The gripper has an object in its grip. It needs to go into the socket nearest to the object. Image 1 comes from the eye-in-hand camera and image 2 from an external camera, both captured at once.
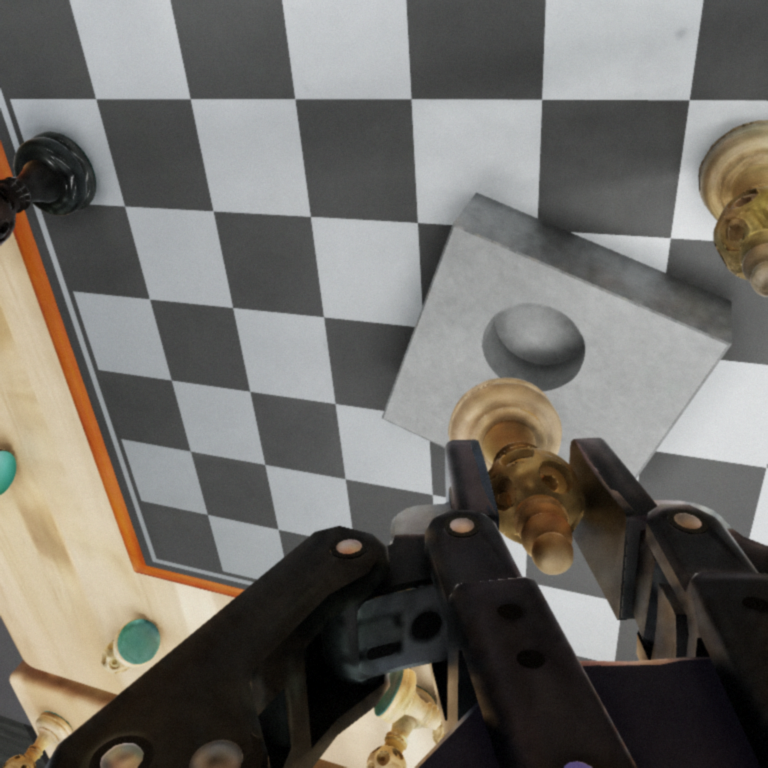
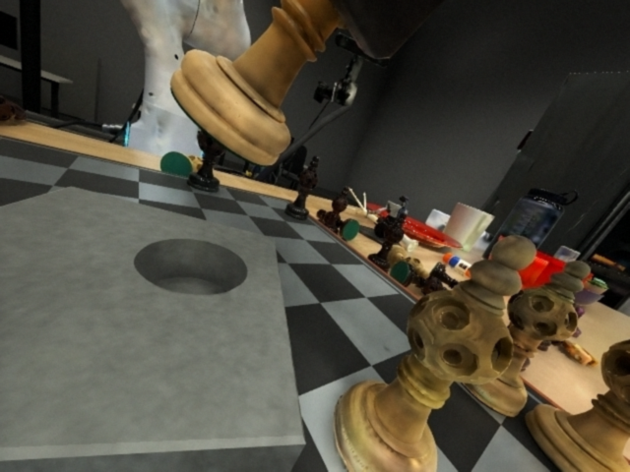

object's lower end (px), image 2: [227, 127]
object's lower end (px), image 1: [501, 426]
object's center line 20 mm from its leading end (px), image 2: [276, 57]

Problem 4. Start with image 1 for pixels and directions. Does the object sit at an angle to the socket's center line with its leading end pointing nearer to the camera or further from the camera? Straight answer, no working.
further

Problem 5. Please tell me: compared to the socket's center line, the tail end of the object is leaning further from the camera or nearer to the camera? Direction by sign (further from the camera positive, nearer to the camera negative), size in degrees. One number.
-20
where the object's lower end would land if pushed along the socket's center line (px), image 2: [195, 262]
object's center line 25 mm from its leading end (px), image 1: [515, 466]
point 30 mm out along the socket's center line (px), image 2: [219, 168]
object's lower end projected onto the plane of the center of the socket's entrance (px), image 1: [532, 349]

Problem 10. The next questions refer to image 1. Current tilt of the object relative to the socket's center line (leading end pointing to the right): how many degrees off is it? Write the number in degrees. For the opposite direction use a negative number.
-15
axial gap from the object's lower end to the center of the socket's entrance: 40.7 mm
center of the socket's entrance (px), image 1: [532, 348]
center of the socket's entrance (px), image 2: [197, 262]
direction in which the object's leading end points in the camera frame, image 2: [-0.69, 0.62, 0.36]

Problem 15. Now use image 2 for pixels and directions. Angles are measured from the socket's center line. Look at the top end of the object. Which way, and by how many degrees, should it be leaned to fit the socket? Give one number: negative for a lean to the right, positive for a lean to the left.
+19°
